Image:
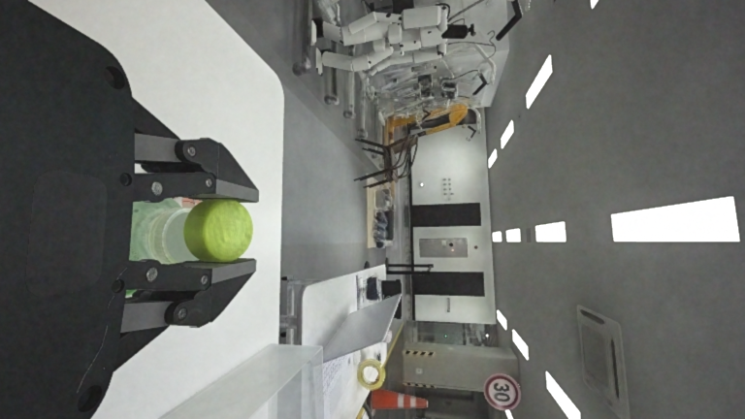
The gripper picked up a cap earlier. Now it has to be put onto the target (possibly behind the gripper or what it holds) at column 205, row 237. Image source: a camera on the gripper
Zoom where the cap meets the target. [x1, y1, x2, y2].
[160, 190, 270, 300]
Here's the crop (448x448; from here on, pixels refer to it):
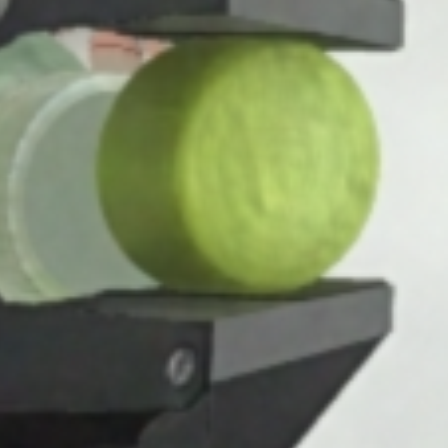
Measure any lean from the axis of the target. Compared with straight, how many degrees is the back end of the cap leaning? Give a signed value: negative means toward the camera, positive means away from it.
-10°
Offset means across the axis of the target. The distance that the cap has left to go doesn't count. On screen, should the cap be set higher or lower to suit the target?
lower
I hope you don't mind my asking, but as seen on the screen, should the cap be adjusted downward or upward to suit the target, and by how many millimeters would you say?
Downward, 3.4 mm
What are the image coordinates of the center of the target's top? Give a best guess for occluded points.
(185, 193)
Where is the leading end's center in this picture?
(219, 164)
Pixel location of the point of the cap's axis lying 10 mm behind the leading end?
(280, 164)
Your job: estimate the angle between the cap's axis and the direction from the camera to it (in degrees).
39°
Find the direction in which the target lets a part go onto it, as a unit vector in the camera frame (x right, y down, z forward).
[-0.98, 0.04, 0.22]
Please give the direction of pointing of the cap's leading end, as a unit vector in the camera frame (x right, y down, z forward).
[-0.92, 0.03, 0.38]
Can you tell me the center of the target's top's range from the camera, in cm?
17.1 cm
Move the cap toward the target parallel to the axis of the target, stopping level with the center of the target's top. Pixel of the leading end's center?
(173, 165)
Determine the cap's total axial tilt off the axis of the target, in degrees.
10°
